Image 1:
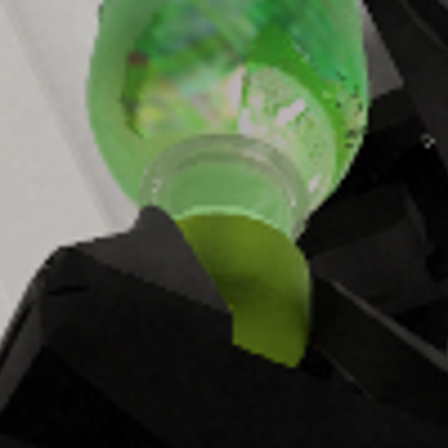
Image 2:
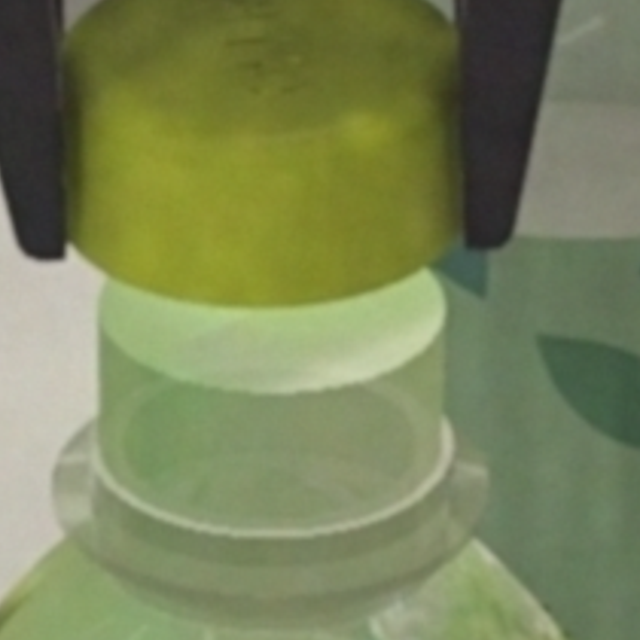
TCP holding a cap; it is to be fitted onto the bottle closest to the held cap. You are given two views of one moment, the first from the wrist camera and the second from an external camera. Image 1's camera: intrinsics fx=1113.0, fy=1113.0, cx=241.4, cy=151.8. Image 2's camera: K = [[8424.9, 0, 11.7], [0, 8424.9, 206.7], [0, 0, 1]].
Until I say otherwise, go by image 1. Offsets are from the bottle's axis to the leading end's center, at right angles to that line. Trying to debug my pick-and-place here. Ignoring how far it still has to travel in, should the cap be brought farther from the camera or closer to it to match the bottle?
Farther
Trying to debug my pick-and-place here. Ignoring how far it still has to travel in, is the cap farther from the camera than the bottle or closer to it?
Closer
